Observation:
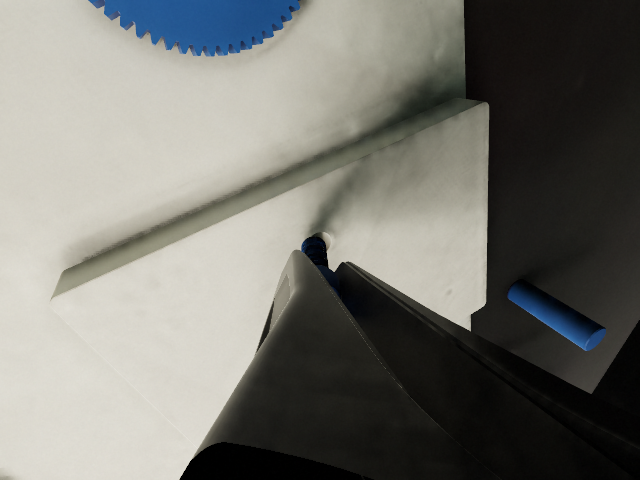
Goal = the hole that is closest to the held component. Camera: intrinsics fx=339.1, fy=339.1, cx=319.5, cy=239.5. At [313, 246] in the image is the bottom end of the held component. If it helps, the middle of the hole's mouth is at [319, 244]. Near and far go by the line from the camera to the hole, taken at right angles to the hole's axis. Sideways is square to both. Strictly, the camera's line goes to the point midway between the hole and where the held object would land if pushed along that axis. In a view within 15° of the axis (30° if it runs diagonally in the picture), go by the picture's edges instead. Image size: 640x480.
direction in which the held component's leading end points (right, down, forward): [-0.05, -0.48, 0.87]
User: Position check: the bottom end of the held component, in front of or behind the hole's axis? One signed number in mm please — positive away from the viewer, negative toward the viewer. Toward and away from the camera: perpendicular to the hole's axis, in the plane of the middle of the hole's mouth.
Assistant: -3.6
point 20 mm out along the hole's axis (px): [346, 274]
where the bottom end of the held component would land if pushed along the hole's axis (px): [309, 241]
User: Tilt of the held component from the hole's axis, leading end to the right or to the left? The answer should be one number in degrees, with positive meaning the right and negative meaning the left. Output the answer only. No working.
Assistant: 18
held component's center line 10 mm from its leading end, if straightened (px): [326, 261]
